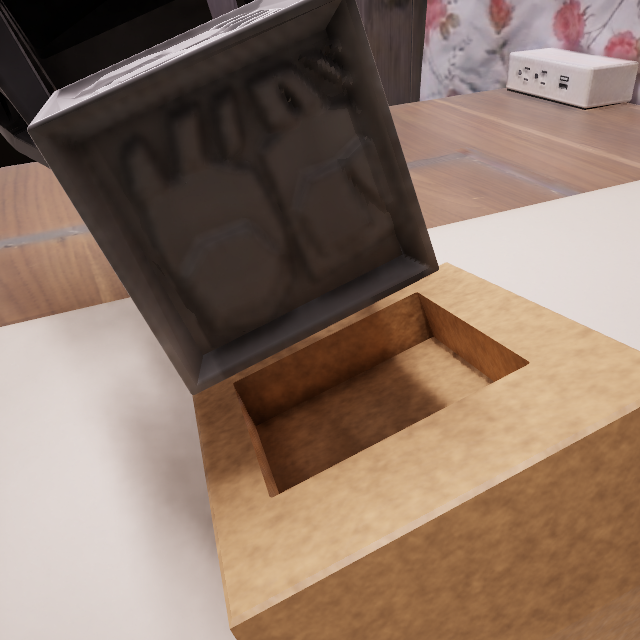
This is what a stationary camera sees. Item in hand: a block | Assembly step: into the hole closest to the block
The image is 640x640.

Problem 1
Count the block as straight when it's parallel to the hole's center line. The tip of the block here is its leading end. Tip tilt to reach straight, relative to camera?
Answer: 8° toward the camera.
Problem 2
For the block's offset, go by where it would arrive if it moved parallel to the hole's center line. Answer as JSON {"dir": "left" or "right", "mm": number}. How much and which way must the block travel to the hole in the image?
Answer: {"dir": "right", "mm": 7.0}
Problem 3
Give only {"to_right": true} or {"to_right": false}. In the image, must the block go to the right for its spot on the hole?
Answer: {"to_right": true}
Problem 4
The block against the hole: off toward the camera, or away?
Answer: away
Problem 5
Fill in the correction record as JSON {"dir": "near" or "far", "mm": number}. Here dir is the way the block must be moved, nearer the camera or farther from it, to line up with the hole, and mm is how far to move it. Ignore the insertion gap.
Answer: {"dir": "near", "mm": 4.7}
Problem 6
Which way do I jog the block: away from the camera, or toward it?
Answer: toward
